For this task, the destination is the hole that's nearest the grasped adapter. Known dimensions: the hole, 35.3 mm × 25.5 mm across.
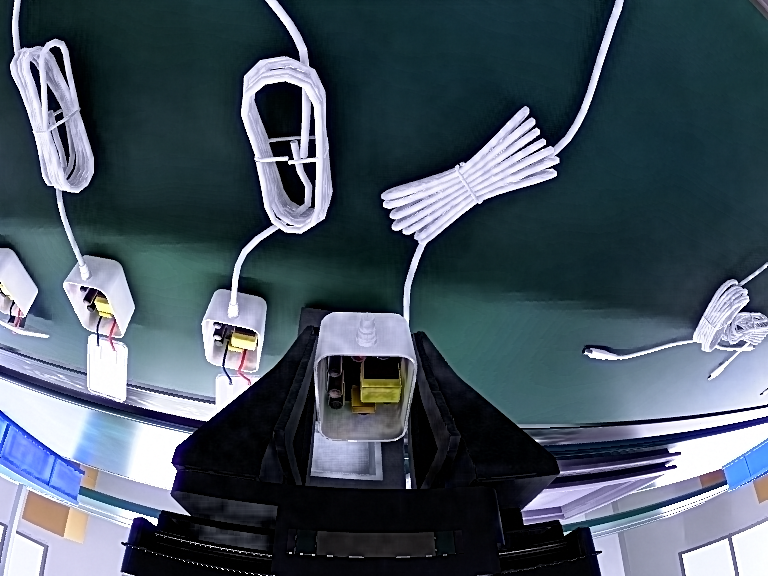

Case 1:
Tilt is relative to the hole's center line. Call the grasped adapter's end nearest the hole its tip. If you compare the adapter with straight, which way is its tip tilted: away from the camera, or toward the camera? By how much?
Toward the camera, 11 degrees
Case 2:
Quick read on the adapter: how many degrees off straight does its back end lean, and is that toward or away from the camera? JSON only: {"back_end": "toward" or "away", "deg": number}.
{"back_end": "away", "deg": 11}
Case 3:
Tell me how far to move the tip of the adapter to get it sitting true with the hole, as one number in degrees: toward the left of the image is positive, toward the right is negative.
12°
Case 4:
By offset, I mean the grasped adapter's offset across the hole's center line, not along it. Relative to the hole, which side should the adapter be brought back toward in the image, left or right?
Left
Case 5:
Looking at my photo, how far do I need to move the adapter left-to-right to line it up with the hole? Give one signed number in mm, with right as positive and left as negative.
-4.2 mm
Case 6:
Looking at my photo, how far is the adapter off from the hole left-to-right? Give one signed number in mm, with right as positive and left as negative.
+4.2 mm
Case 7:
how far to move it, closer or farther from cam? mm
closer, 6.5 mm
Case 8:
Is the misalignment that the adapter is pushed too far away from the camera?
Yes
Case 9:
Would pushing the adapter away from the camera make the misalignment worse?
Yes
